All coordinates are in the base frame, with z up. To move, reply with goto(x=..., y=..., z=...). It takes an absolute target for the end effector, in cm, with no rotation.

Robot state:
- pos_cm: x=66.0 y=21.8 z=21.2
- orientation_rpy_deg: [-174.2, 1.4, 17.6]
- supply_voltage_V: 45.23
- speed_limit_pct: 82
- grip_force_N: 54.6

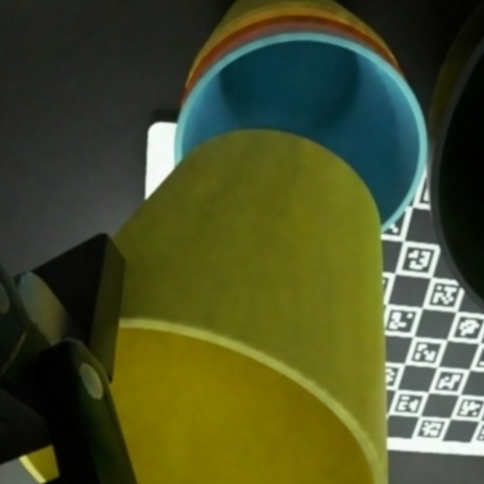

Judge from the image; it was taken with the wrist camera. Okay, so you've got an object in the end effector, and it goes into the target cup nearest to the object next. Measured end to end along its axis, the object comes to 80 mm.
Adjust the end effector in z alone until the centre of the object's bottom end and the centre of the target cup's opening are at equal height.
goto(x=66.0, y=21.8, z=17.4)

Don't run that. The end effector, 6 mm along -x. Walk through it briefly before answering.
Now at x=66.0 y=21.8 z=21.2
Move by x=-0.6 y=0.0 z=0.0
x: 66.0 - 0.6 = 65.4
y: 21.8 + 0.0 = 21.8
z: 21.2 + 0.0 = 21.2
So: goto(x=65.4, y=21.8, z=21.2)
